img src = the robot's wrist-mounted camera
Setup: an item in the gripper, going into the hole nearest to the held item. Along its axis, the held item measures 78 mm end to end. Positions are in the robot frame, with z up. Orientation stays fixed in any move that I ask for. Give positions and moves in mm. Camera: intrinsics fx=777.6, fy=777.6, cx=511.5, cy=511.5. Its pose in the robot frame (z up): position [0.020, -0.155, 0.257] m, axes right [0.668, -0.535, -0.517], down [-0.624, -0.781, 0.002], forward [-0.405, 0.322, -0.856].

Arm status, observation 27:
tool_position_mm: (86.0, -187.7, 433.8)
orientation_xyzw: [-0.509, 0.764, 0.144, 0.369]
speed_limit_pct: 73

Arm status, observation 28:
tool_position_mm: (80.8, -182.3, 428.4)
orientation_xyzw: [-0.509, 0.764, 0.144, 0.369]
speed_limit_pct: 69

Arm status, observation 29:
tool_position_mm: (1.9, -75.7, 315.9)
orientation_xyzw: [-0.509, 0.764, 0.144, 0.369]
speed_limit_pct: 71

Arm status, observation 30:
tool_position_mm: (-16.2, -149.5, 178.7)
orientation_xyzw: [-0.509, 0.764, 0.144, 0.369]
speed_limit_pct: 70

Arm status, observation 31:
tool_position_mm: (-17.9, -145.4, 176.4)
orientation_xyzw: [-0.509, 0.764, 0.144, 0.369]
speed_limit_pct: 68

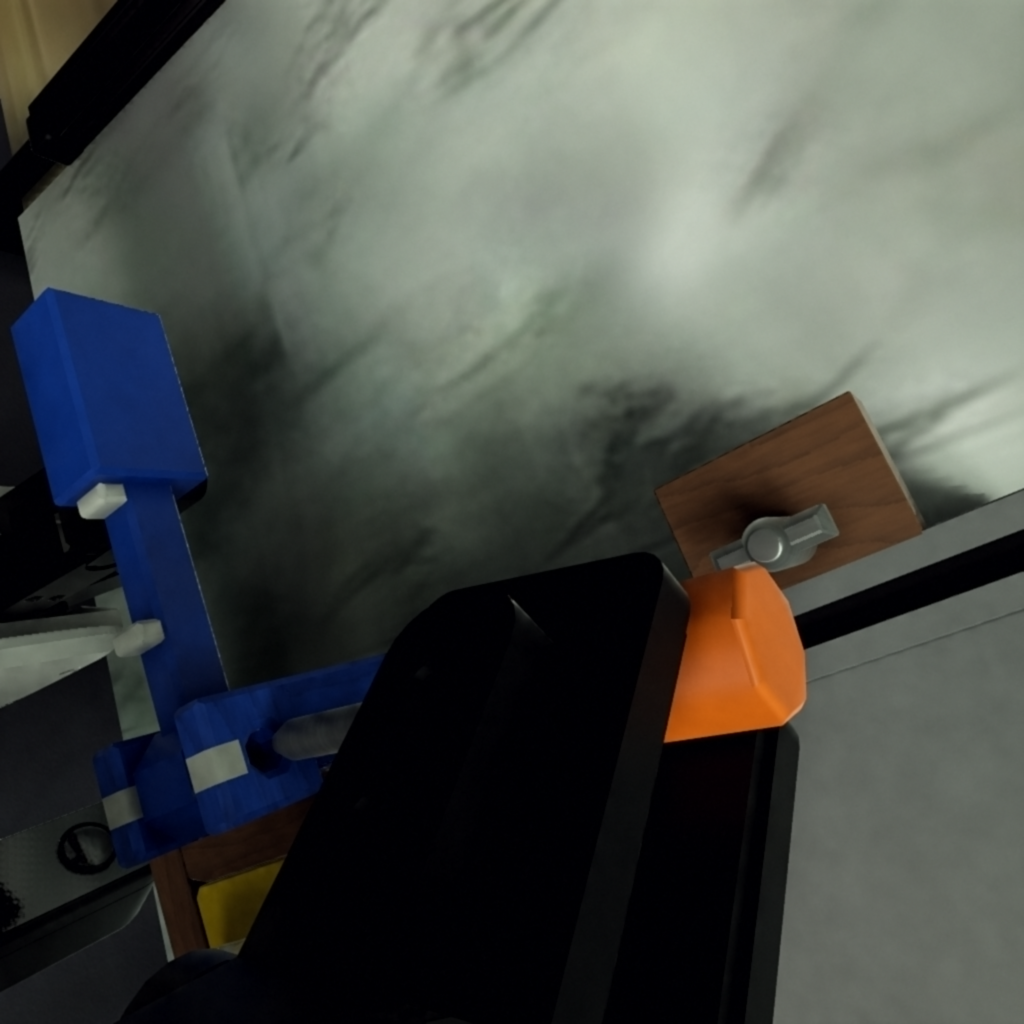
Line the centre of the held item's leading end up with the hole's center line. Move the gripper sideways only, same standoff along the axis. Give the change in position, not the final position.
(0.0, -0.1, 0.3)
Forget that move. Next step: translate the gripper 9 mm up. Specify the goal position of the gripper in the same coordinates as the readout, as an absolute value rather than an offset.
(-17.9, -145.4, 185.4)
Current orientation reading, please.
[-0.509, 0.764, 0.144, 0.369]
